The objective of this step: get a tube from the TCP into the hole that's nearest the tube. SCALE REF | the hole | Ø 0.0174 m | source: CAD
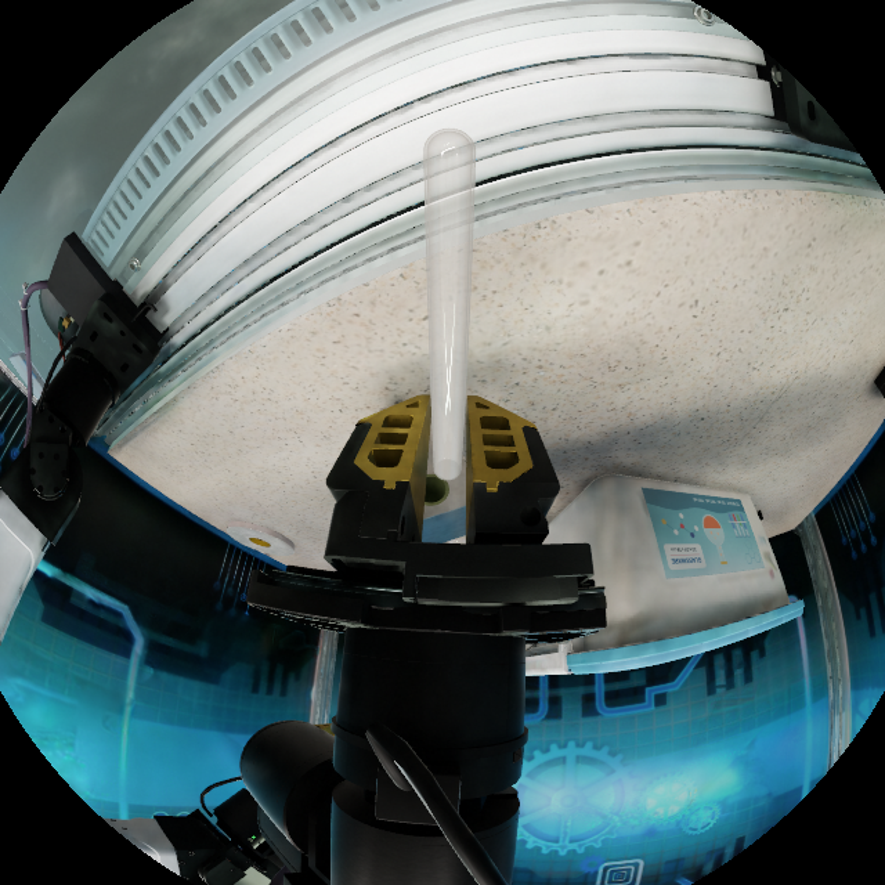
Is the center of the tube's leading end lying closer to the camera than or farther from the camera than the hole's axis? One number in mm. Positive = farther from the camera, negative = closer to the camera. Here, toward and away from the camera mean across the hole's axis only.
-0.4

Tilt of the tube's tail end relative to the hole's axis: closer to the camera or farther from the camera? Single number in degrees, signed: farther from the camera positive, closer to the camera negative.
+3

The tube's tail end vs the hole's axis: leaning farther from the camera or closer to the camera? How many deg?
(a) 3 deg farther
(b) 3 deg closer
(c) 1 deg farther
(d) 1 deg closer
a

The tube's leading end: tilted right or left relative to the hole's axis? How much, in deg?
0 deg

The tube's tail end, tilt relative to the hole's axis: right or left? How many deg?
0 deg

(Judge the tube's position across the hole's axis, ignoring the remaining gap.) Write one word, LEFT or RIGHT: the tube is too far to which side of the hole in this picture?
RIGHT
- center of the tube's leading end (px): (447, 469)
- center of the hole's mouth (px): (430, 489)
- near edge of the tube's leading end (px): (448, 480)
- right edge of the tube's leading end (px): (461, 468)
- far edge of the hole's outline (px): (430, 476)
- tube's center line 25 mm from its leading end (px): (447, 437)
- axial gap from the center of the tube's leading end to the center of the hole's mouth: 21.6 mm
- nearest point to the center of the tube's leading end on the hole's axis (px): (429, 469)
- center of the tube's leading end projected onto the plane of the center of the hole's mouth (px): (447, 489)
